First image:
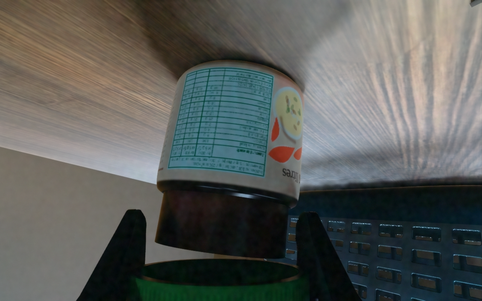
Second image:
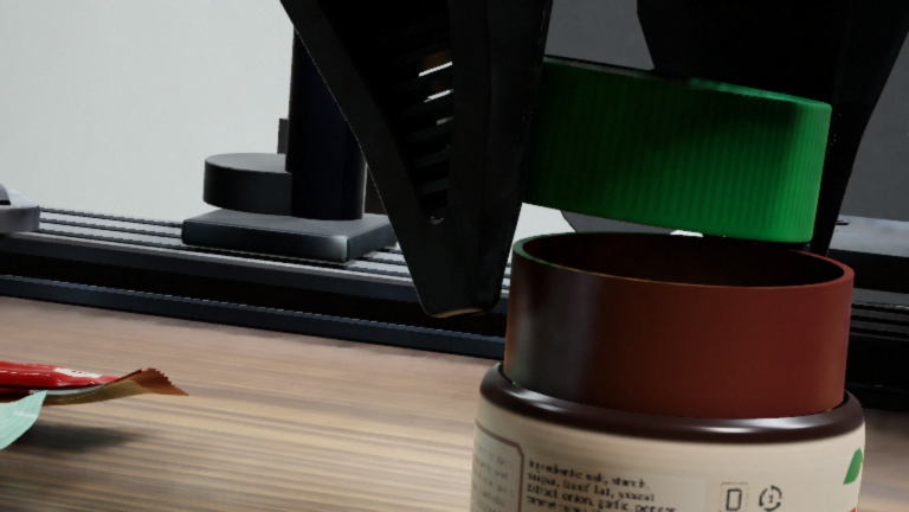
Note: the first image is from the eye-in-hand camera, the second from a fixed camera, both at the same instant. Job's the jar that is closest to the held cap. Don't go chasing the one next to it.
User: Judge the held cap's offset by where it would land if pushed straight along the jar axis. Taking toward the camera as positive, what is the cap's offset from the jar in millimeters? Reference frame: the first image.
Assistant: 19 mm
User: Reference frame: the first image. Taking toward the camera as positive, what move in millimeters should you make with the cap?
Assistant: -19 mm
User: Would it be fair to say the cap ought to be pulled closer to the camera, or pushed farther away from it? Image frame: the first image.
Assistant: pushed
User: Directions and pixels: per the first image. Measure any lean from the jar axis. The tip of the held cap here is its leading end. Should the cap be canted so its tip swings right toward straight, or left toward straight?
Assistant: Right
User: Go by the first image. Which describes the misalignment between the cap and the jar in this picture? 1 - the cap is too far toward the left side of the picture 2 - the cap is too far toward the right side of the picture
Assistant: 2
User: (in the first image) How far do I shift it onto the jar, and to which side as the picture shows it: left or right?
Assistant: 1 mm to the left
